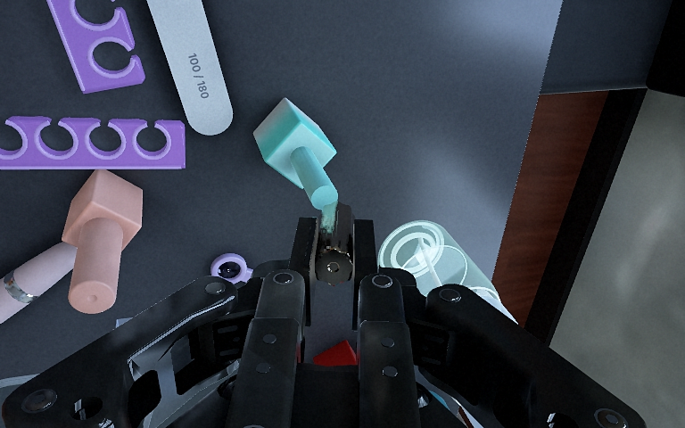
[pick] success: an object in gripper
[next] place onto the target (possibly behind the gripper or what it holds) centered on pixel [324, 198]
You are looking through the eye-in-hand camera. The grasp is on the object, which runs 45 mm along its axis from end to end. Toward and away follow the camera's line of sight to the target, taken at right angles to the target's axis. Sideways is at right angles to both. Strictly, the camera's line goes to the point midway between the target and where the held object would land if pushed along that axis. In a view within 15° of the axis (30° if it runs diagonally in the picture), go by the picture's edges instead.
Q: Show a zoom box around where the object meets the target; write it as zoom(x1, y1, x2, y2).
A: zoom(270, 140, 430, 300)
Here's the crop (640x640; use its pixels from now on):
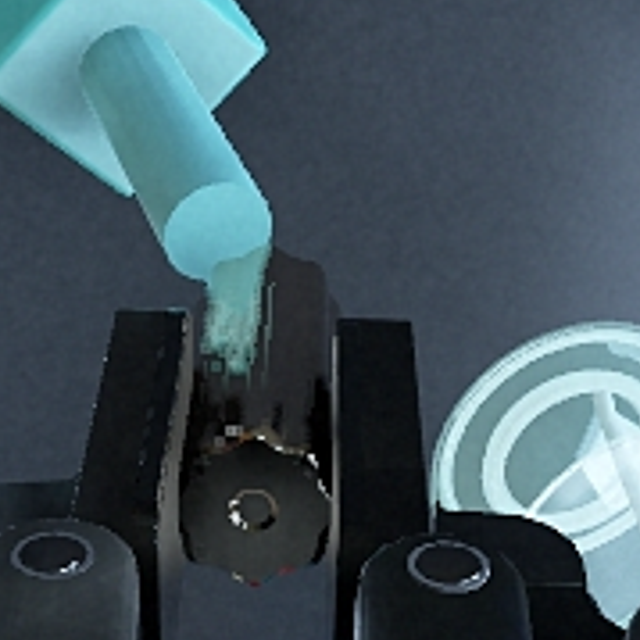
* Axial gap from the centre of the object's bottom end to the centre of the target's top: 8.2 mm
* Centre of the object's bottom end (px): (267, 314)
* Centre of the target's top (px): (218, 232)
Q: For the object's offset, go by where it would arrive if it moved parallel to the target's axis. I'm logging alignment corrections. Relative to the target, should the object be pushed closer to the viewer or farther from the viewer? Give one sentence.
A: It should be pushed closer to the viewer.
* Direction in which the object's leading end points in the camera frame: [0.02, -0.36, 0.93]
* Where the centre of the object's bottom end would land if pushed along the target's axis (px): (245, 275)
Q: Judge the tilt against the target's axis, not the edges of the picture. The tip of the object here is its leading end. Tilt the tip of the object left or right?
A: Left
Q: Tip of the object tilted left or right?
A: Right
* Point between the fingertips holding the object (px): (259, 410)
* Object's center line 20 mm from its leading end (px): (262, 391)
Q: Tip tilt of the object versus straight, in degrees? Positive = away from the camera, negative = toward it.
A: +17.9°
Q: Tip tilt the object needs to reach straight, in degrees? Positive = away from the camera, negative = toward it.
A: -17.9°
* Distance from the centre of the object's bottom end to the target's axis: 6.4 mm
